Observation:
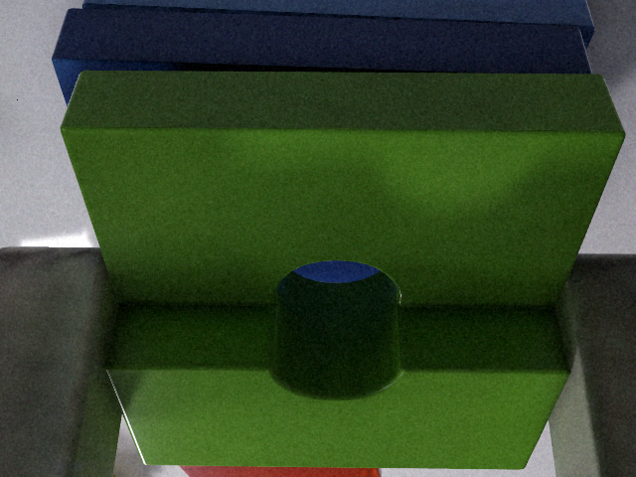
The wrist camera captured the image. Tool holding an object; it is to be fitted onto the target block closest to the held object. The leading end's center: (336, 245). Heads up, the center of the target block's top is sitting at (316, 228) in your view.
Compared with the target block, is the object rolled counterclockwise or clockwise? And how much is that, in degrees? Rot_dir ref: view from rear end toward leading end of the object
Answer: 2° counterclockwise

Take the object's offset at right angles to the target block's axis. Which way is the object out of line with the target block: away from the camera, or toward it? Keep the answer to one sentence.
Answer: It is out of line toward the camera.

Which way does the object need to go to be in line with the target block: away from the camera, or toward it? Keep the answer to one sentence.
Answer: It needs to go away from the camera.

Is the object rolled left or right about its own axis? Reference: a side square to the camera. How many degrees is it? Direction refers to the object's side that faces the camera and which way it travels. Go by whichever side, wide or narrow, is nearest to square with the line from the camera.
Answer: 1° right

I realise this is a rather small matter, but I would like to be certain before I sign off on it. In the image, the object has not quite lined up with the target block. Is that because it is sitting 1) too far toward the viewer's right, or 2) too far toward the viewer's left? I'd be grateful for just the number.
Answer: 1

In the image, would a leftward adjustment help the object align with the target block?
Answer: Yes

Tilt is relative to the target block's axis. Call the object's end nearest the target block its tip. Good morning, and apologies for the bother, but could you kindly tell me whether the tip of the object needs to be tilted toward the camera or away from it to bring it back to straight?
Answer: Toward

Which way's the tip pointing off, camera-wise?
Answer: Away from the camera.
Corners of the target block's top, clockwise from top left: (45, 55), (600, 75), (482, 335), (137, 325)
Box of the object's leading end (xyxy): [77, 69, 606, 360]
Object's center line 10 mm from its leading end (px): (336, 302)
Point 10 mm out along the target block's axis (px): (315, 280)
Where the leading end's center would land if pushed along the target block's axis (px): (336, 185)
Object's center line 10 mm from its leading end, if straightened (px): (336, 306)
